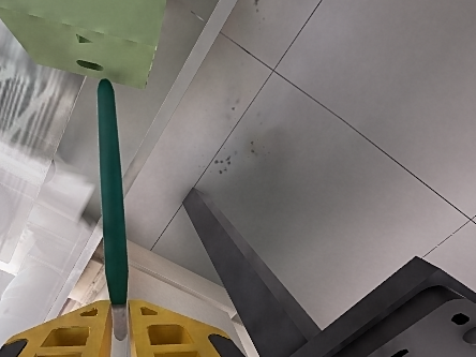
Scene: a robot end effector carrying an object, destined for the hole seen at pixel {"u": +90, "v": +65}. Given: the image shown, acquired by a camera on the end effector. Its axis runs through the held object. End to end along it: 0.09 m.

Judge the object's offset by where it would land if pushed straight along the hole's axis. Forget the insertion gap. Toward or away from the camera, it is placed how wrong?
Too far away from the camera
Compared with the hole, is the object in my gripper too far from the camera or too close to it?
It's too far from the camera.
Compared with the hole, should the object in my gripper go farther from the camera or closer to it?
It should go closer to the camera.
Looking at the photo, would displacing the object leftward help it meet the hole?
Yes
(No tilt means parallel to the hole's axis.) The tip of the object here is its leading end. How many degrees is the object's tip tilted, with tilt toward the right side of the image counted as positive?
-14°
